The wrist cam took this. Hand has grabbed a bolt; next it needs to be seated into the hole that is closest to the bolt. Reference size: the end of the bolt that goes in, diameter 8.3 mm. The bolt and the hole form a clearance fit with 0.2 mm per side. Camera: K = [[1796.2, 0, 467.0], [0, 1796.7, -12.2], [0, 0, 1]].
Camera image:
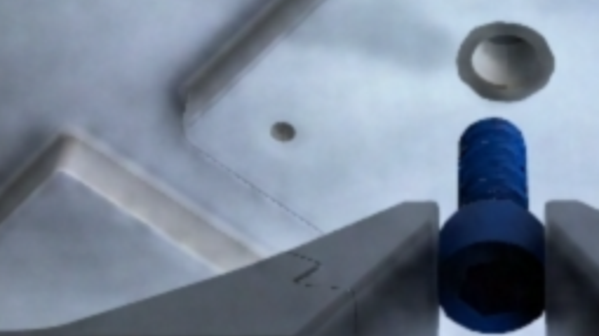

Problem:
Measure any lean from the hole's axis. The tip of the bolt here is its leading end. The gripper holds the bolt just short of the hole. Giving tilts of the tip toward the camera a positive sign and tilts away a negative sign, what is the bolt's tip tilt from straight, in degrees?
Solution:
-7°

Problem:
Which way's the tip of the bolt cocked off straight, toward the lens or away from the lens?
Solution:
Away

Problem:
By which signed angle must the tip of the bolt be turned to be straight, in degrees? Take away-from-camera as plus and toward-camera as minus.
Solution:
-7°

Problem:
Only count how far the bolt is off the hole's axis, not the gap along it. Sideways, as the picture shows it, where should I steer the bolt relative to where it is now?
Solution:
Further right

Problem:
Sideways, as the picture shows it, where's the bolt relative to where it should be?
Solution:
Too far left
